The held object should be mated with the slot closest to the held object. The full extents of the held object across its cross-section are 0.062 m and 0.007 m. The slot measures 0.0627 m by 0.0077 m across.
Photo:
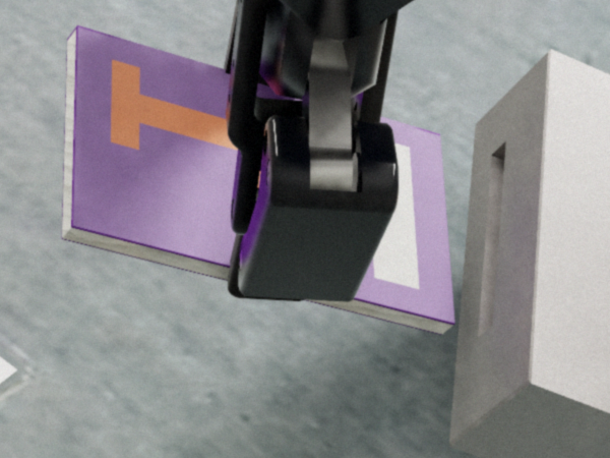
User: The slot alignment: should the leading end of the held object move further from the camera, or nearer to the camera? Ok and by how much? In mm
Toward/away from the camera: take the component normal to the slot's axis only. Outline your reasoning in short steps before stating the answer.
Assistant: Leading end at x=441, y=232, slot at x=492, y=236
Gap along the axis ≈ 13.5 mm
Pushed straight in, it lands at x=482, y=249
Its miss has a component of 3.9 px further from the camera
Scale that way ≈ 1.42 px/mm
Offset = 3.9 / 1.42 = 2.7 mm
Answer: Nearer, 2.7 mm
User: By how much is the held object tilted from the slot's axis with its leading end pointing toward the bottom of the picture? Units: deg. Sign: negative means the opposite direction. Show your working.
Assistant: Leading end at x=441, y=232
50 mm back along its center line: x=283, y=188
If it were straight, that would be at x=281, y=168
The difference has a component of 17.8 px toward the bottom of the picture
At about 3.74 px/mm, that's 17.8 / 3.74 = 4.8 mm
Its tail end leans asin(4.8 / 50) = 6° that way, so its leading end points toward the top of the picture
Answer: -6
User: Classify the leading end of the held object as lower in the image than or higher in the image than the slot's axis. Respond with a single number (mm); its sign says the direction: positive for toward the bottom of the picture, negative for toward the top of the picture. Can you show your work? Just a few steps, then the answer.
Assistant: Leading end at x=441, y=232, slot at x=492, y=236
Gap along the axis ≈ 13.5 mm
Pushed straight in, it lands at x=482, y=249
Its miss has a component of 14.9 px toward the bottom of the picture
Scale that way ≈ 3.6 px/mm
Offset = 14.9 / 3.6 = 4.1 mm
Answer: 4.1
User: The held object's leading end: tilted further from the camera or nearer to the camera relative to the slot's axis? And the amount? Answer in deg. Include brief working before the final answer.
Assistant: If it were straight, the held object would be seen about 68° from end-on
It's seen about 61° from end-on
Its tail end leans 68 - 61 = 7° nearer to the camera, so its leading end points further from the camera
Answer: Further, 7°
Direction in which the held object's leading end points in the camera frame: [0.88, 0.21, 0.43]
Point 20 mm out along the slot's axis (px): x=430, y=211
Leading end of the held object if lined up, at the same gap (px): x=450, y=219
